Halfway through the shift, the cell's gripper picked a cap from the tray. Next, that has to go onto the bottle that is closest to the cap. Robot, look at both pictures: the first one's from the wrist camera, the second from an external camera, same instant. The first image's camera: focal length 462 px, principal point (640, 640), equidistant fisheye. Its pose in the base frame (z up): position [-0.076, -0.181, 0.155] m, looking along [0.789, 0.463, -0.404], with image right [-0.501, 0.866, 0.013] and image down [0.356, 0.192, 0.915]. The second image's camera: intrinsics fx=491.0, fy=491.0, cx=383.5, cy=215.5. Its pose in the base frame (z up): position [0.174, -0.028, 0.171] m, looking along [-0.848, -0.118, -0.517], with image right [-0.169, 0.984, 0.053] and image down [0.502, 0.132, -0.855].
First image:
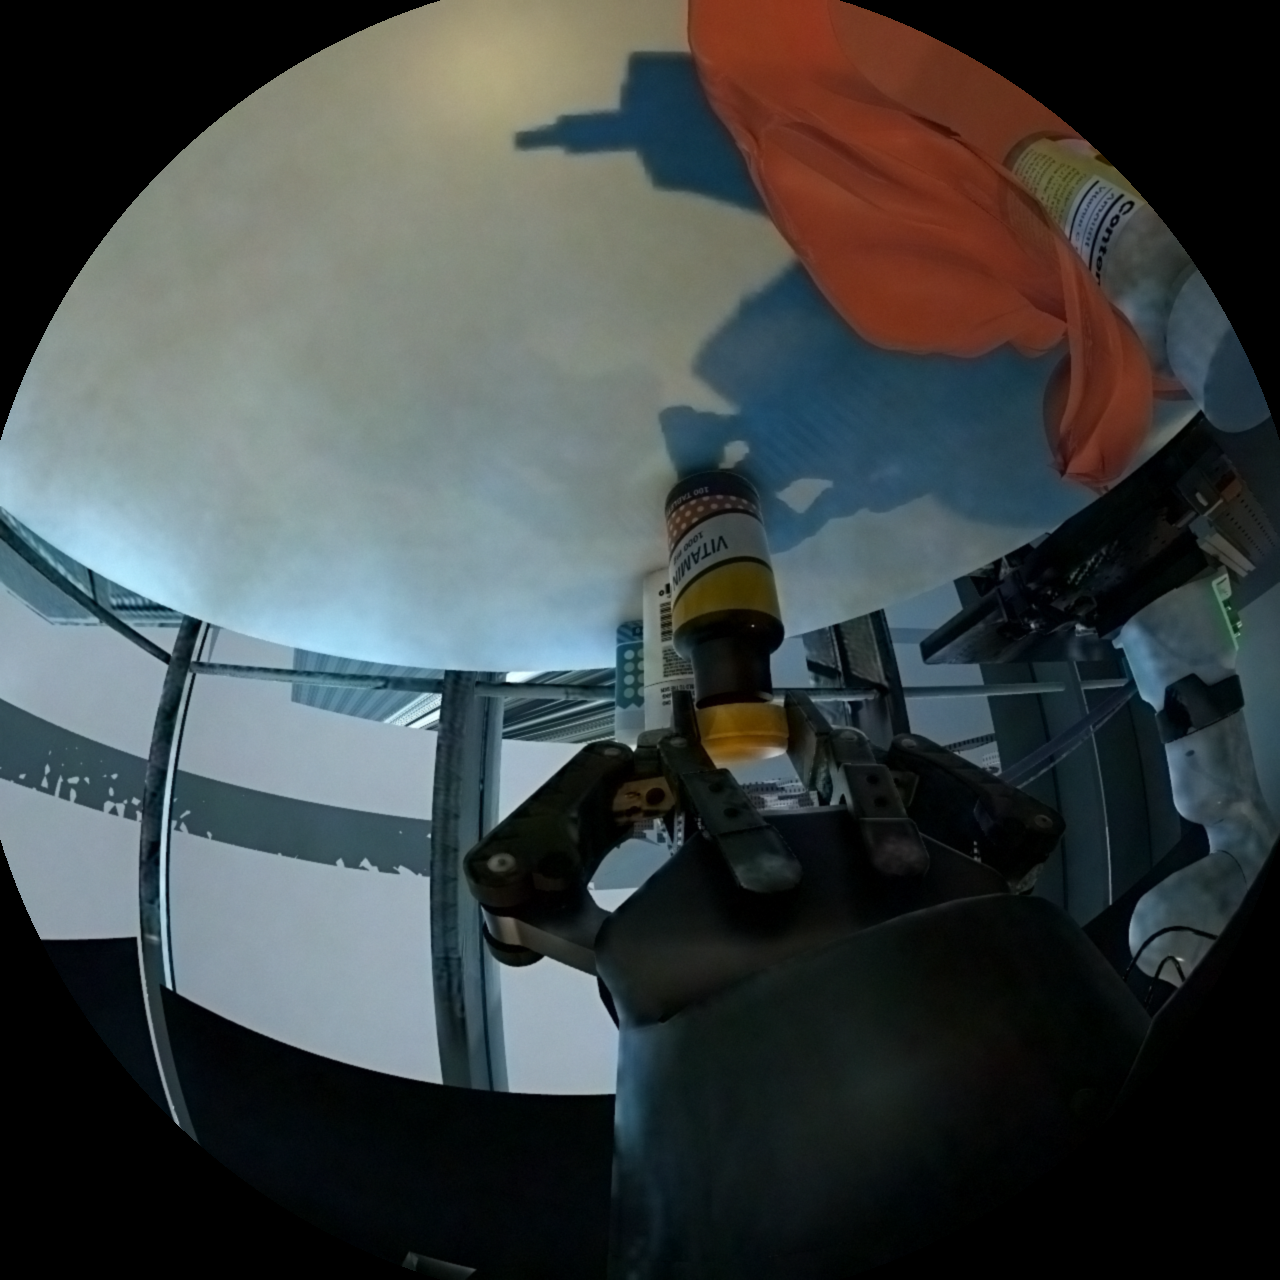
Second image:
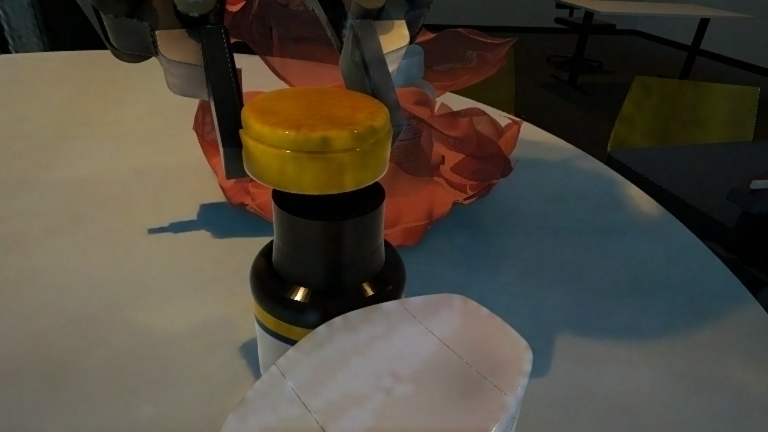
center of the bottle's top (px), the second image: (329, 191)
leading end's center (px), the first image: (734, 716)
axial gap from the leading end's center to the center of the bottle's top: 7.2 mm
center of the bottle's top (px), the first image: (734, 703)
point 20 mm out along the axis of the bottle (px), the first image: (738, 752)
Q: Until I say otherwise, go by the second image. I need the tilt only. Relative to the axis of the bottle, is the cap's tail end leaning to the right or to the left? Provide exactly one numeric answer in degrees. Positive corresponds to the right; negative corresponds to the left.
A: 0
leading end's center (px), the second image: (317, 159)
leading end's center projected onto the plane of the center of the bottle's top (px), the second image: (317, 182)
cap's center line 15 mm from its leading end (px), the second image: (316, 108)
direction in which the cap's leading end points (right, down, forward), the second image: [-0.06, 0.85, 0.52]
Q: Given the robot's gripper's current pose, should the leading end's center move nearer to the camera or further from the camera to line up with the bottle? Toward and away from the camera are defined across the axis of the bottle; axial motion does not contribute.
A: nearer
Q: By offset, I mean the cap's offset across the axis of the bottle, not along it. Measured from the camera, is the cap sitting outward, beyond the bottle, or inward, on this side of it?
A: Outward
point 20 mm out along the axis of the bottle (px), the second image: (328, 123)
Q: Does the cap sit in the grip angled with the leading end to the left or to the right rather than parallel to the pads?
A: left
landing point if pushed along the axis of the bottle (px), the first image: (733, 698)
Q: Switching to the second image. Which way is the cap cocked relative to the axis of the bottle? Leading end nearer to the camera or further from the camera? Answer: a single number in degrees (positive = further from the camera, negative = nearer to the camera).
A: 0
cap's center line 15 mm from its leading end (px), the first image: (737, 755)
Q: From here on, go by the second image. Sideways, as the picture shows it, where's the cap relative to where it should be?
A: Too far left
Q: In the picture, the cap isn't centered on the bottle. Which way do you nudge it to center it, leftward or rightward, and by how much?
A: Rightward, 3.1 mm
